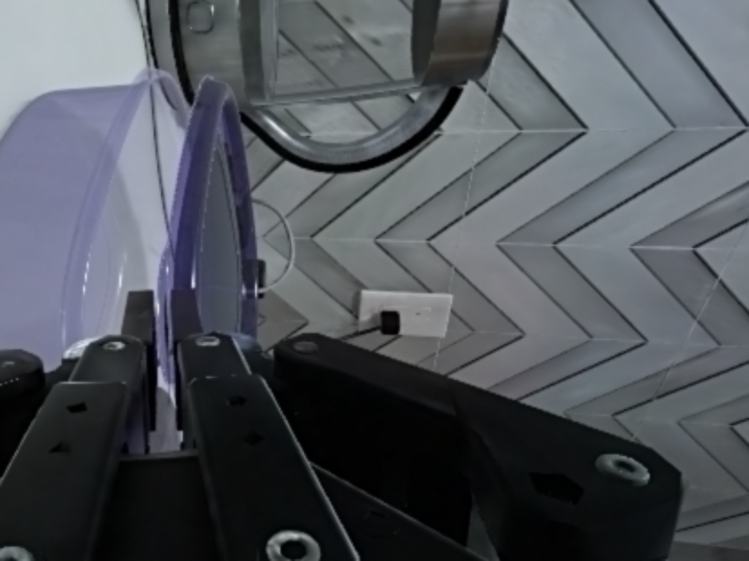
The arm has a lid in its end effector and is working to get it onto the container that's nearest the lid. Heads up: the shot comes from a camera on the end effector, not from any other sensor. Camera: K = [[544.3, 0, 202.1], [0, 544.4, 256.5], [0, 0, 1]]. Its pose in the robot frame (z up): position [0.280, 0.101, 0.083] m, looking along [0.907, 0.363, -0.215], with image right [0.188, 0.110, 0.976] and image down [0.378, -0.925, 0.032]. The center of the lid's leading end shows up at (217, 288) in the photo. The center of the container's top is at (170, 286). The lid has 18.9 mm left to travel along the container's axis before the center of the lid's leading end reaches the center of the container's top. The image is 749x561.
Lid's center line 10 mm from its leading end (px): (238, 287)
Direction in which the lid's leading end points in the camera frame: [-0.98, 0.03, 0.20]
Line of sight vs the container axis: 74.3 deg
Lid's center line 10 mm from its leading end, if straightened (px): (238, 289)
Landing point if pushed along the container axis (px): (179, 286)
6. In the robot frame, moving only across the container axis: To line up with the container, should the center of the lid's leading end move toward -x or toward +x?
-x
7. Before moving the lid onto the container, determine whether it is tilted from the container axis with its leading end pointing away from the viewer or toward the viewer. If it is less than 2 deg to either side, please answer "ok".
ok
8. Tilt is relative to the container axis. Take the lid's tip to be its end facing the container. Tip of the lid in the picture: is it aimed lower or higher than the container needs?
lower
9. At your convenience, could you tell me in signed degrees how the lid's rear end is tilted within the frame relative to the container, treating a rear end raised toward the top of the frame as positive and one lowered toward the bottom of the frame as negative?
+3.4°
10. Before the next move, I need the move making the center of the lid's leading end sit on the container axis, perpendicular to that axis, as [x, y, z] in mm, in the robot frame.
[-14.9, -5.0, 0.0]
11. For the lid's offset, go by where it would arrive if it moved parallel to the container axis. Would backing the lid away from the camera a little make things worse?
Yes
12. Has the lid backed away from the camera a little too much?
Yes
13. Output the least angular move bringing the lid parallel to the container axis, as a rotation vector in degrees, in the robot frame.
[3, 0, 0]
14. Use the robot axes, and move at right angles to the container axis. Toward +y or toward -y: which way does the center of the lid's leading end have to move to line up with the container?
-y
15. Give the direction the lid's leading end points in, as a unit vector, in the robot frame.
[0.01, -0.06, -1.00]
